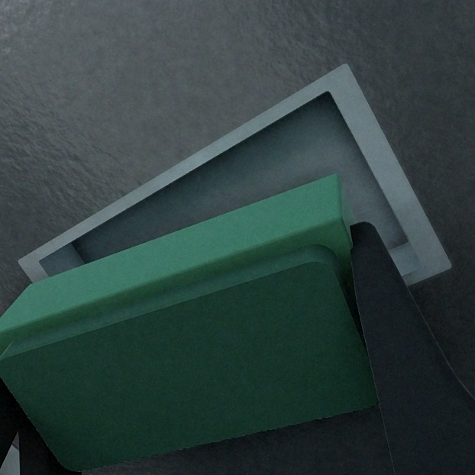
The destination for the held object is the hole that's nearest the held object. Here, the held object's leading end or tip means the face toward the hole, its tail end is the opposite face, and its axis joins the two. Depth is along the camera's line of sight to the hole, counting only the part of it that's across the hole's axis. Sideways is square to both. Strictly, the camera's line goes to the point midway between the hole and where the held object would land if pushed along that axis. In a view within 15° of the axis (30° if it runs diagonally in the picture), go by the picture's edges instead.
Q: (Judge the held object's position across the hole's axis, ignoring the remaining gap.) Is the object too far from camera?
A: Yes
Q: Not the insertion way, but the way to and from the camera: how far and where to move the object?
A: 5.9 mm closer to the camera
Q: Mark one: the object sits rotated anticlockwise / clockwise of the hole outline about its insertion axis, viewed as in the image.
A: clockwise
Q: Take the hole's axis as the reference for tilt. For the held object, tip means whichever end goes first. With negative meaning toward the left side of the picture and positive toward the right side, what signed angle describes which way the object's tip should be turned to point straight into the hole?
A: +4°
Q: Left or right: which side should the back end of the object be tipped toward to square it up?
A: Left
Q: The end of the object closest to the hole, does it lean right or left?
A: It leans left.
